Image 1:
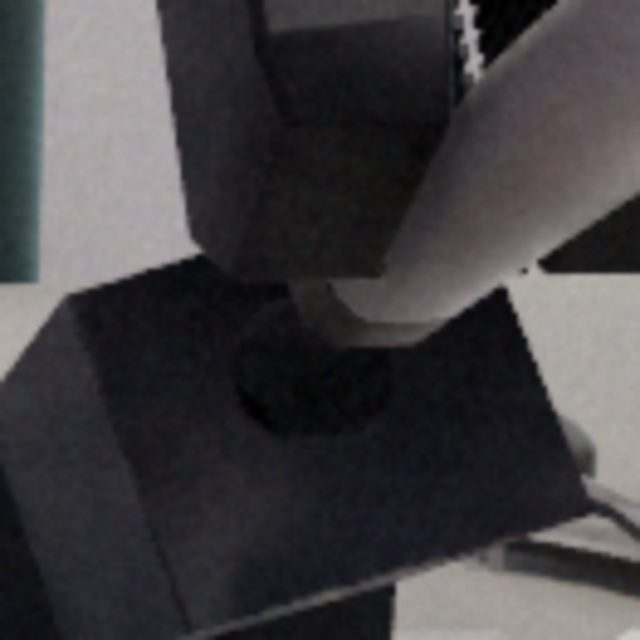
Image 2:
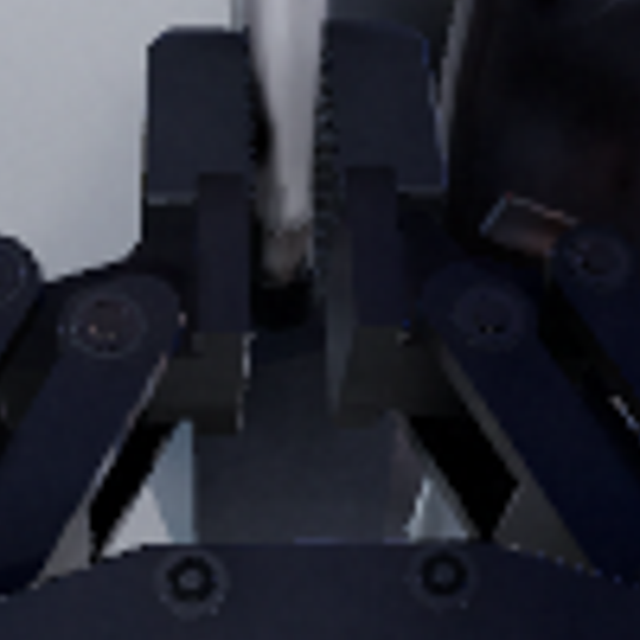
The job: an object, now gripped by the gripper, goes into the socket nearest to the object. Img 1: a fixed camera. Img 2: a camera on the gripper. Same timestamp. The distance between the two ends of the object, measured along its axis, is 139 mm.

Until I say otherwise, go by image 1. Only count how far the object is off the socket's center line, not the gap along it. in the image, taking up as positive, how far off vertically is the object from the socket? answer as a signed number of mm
+3 mm
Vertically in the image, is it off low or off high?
High
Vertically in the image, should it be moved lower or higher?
Lower
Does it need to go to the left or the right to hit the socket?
left
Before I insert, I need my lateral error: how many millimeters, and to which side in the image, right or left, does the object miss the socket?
1 mm, right
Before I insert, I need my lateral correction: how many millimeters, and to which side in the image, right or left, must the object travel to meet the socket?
1 mm, left
